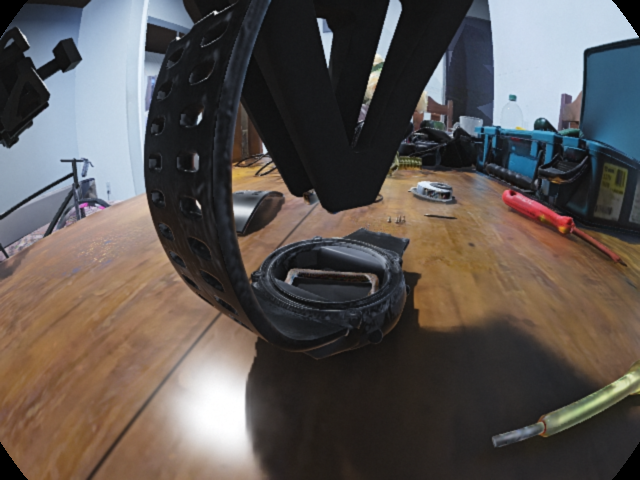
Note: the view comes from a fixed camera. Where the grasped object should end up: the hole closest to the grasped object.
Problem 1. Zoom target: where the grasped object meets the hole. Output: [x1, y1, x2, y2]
[210, 150, 440, 380]
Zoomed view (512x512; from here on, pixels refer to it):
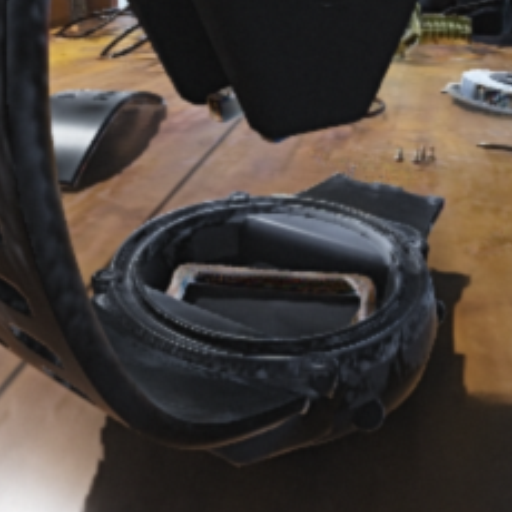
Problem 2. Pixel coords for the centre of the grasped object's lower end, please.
x=283, y=112
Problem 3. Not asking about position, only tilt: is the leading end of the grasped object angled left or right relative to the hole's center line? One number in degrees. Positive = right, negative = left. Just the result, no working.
11
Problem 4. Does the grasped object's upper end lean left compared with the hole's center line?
yes
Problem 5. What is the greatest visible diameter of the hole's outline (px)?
257 px
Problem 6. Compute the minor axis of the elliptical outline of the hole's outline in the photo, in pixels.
133 px
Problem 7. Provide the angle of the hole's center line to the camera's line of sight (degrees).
60°
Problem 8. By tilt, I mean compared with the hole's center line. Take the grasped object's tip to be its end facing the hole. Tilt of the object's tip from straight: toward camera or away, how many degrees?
Away, 8°
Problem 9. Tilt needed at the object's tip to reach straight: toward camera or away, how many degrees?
Toward, 8°
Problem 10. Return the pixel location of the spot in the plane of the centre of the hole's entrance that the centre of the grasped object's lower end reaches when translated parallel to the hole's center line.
x=279, y=255
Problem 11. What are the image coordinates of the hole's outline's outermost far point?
x=272, y=206
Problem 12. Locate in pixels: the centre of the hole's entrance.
x=269, y=259
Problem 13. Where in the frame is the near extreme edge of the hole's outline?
x=266, y=339
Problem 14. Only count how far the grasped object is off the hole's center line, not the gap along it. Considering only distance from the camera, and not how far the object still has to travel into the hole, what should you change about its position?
Move it closer to the camera
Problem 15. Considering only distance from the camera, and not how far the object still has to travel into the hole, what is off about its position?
It is too far from the camera
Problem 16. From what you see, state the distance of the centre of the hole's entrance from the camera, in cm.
8.1 cm
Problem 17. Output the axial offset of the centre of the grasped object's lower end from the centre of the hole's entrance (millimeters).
21 mm
